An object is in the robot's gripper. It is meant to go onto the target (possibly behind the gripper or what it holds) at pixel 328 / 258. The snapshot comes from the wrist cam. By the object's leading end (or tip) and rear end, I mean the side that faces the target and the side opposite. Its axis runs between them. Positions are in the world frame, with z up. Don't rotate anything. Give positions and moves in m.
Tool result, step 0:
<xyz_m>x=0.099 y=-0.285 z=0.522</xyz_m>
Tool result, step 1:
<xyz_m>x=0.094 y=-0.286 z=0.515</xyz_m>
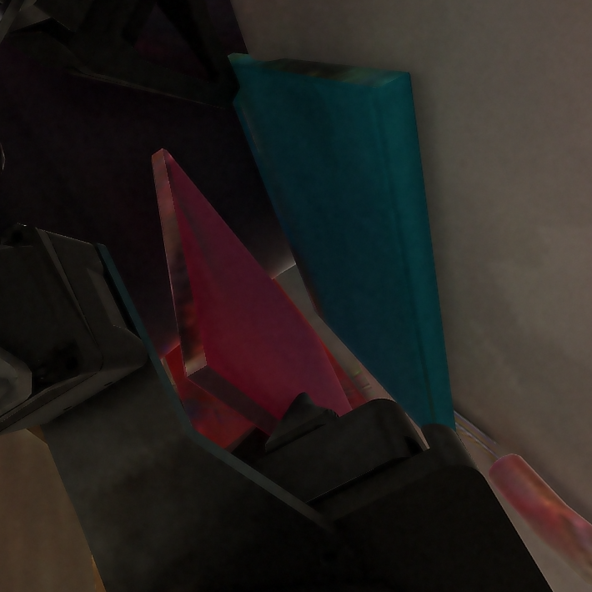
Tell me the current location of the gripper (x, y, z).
x=0.094 y=-0.286 z=0.515

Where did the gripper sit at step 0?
x=0.099 y=-0.285 z=0.522

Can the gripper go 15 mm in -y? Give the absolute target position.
x=0.094 y=-0.301 z=0.515
